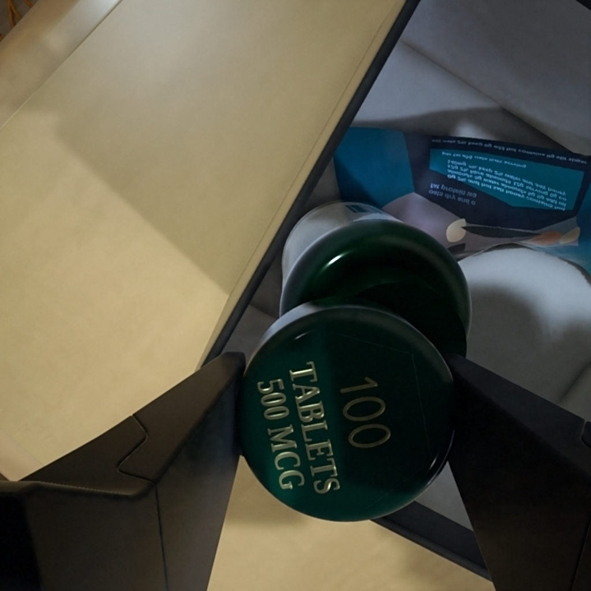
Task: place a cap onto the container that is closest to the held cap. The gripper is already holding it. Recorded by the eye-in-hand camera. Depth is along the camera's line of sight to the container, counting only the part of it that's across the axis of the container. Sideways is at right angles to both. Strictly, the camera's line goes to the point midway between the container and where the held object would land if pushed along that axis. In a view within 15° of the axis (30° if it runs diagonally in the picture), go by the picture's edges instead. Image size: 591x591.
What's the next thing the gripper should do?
Swing the cap's rear end 6.1° to the far side, pivoting on its leading end. Move the cap 13.7 mm right and 1.3 mm to the near side. Then push it straight on.
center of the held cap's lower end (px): [340, 389]
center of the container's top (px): [395, 352]
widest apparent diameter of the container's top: 145 px
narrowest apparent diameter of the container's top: 133 px
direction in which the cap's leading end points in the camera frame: [0.01, -0.14, 0.99]
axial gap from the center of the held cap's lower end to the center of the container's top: 5.3 mm
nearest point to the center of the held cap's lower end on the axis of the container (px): [400, 361]
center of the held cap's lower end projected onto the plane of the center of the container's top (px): [337, 379]
